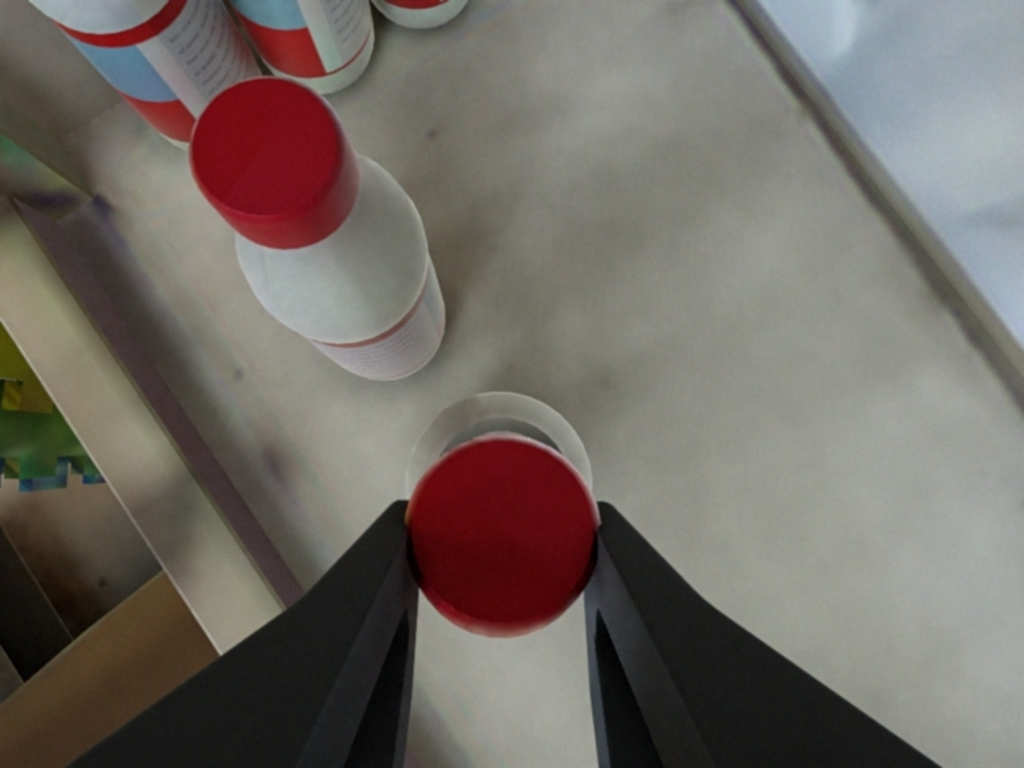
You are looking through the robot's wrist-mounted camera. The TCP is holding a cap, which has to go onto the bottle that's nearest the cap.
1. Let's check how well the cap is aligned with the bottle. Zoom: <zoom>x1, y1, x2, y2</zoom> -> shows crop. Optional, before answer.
<zoom>380, 280, 800, 700</zoom>
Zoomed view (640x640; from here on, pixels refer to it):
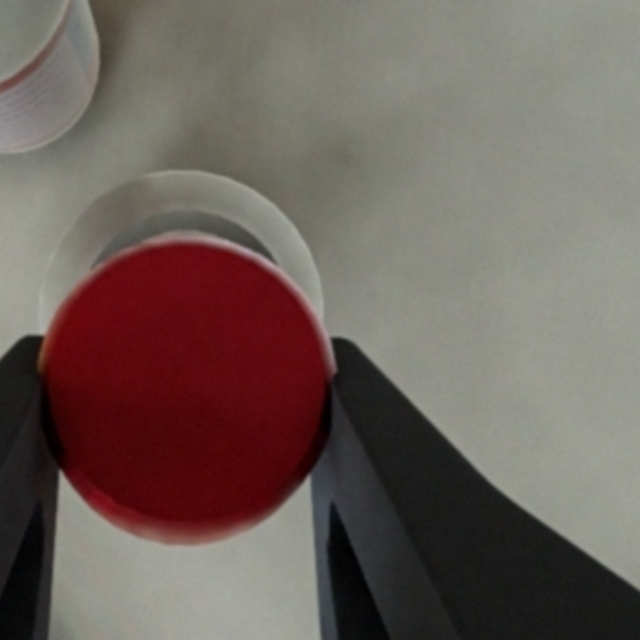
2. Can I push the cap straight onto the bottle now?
Not yet. Swing the cap's rear end 12 deg down in the image, pivoting on its leading end. Shift the cap 8 mm up in the image. Then push it straight on.
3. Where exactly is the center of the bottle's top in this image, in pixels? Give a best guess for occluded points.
x=185, y=316
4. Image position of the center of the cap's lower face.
x=185, y=401
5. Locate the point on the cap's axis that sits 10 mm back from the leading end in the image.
x=186, y=386
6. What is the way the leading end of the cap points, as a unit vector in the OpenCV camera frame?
[-0.02, 0.31, 0.95]
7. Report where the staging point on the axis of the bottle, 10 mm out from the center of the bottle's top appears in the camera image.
x=186, y=317
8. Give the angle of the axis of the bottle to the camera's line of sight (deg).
1 deg
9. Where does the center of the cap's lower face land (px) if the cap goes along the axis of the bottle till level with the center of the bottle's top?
x=184, y=394
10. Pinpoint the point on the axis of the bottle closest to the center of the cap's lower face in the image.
x=186, y=317
